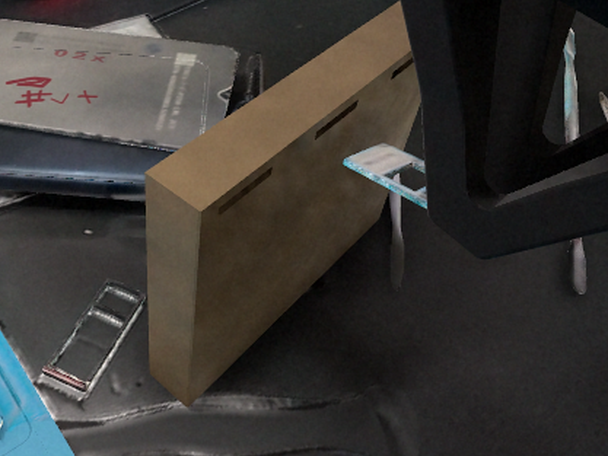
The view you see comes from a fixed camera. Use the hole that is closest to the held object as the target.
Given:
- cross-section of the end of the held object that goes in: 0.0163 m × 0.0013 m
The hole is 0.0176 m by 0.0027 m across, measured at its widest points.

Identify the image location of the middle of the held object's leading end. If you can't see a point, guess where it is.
[362, 152]
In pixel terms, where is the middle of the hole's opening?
[337, 119]
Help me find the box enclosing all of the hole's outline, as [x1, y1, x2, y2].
[314, 99, 358, 140]
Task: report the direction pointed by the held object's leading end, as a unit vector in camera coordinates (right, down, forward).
[-0.60, -0.43, 0.68]
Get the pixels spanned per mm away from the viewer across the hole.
1.5
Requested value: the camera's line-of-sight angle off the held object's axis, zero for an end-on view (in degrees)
60
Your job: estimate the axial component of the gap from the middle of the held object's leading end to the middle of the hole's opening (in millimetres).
7
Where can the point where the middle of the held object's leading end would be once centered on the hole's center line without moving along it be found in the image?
[362, 132]
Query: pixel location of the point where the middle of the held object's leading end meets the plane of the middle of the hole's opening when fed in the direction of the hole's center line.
[338, 138]
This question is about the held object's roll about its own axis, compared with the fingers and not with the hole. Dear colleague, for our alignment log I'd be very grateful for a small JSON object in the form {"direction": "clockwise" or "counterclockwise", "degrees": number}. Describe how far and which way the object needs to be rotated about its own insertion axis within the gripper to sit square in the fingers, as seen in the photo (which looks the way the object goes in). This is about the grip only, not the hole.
{"direction": "counterclockwise", "degrees": 12}
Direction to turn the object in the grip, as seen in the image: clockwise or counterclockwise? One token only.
counterclockwise
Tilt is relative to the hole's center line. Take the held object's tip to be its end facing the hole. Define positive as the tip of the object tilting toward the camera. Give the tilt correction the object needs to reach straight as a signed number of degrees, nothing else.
14
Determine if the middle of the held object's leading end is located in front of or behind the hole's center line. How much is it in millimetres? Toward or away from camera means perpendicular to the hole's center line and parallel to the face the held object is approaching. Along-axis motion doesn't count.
8 mm behind
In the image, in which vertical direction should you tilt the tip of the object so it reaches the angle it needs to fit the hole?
Up
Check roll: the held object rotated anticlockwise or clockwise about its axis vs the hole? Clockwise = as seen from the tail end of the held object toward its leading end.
Clockwise
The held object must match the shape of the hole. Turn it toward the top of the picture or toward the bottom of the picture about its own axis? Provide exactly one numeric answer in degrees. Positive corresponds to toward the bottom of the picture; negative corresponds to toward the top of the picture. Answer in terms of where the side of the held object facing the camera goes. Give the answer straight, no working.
10
